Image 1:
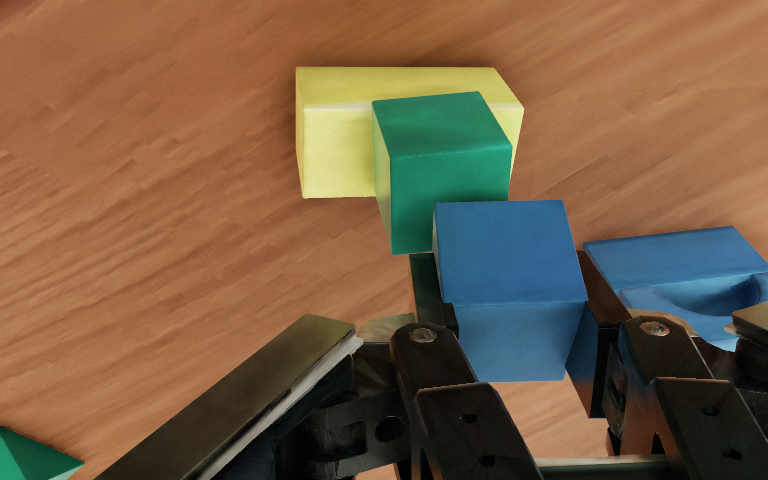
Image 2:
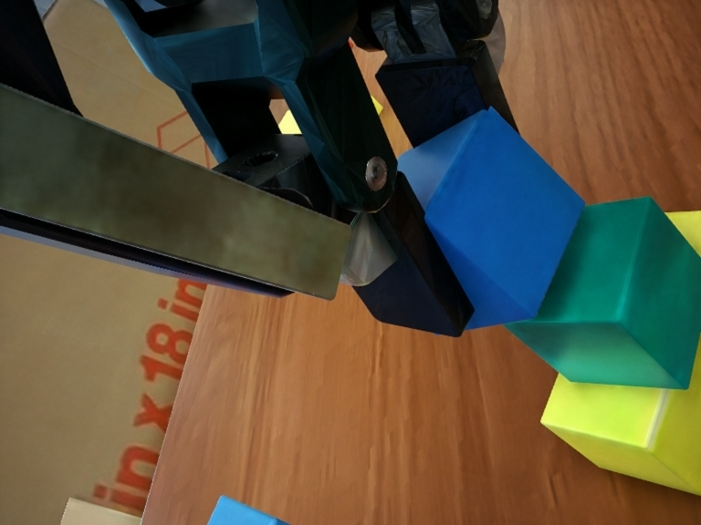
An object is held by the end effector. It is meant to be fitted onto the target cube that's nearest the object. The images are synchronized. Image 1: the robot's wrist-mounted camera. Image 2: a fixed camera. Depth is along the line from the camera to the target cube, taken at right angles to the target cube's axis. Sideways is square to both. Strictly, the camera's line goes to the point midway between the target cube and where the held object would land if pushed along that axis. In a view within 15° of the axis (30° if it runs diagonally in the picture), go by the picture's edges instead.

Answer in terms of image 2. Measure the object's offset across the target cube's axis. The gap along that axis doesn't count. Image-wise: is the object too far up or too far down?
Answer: Too far down

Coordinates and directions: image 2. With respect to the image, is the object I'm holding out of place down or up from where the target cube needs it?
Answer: down

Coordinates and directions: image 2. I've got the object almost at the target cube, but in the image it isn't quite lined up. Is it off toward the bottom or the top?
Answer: bottom

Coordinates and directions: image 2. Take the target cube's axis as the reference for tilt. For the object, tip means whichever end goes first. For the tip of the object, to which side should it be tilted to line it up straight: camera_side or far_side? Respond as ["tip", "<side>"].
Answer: ["tip", "far_side"]

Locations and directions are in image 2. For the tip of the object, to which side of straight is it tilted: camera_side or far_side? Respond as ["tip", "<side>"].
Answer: ["tip", "camera_side"]

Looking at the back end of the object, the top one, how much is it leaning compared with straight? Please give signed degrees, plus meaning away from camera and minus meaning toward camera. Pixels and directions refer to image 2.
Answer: +14°
